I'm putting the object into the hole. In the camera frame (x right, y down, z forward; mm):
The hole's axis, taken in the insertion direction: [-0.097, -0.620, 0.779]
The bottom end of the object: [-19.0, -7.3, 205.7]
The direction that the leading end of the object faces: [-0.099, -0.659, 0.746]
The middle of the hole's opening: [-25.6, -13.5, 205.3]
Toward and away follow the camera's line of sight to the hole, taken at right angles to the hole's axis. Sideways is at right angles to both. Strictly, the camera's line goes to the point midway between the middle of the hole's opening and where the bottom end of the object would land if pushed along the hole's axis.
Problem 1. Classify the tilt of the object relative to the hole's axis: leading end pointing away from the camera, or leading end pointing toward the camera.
toward

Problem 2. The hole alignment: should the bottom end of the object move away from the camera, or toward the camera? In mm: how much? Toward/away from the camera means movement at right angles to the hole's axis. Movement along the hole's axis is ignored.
toward, 4.8 mm

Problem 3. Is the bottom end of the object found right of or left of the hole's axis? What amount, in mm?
right, 6.5 mm
